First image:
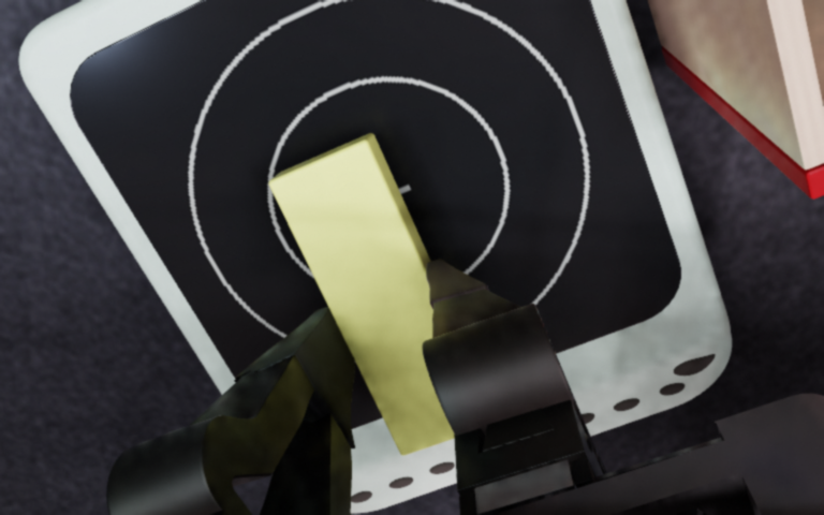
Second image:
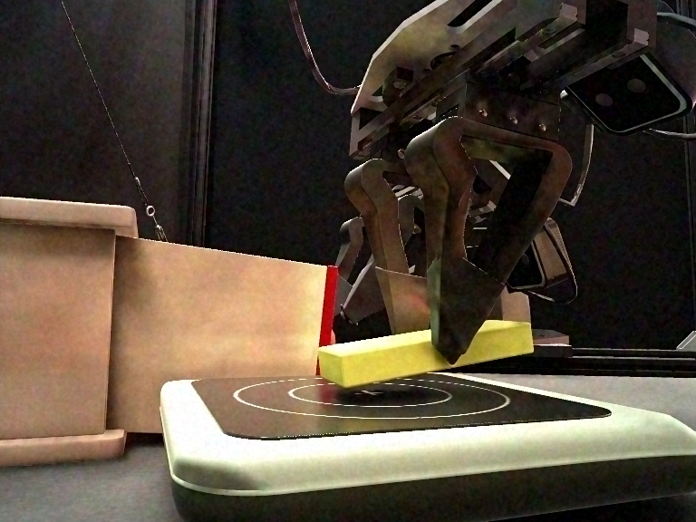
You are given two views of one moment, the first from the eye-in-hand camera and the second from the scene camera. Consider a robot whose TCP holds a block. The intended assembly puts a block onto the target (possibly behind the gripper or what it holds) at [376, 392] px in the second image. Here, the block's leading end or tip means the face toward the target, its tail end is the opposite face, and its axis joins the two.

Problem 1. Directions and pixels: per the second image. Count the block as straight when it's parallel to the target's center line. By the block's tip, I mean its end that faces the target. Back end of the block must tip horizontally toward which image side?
Right
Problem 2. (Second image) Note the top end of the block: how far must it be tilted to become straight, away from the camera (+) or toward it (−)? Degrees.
5°
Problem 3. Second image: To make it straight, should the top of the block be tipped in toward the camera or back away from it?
It should be tipped 5 degrees back away from the camera.
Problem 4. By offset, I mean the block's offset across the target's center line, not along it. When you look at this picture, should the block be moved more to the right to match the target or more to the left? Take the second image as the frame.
left
